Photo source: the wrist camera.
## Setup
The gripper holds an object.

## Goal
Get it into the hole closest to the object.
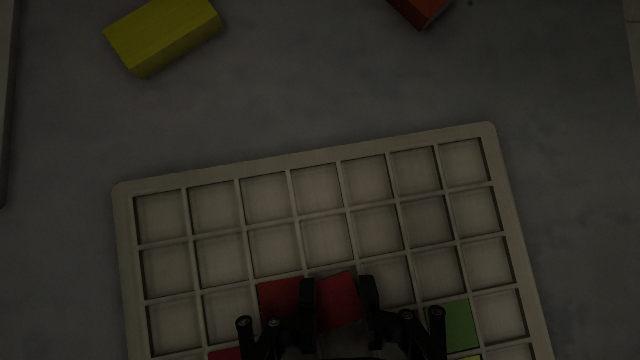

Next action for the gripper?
Swing the object's tail end 2.8° right and 4.8° up in the image, pivoting on its leading end. Turn it 9.2° clockwise, as seen from its tail end. Shift the object 1 mm right and 2 mm up in the image. Then push it straight in.

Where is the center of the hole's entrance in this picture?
(336, 294)

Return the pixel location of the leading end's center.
(334, 300)

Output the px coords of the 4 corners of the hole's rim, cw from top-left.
(308, 274), (355, 264), (365, 314), (316, 324)

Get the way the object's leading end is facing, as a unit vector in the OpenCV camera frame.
[0.00, 0.04, 1.00]

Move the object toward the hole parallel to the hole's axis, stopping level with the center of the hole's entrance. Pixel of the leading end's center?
(334, 298)
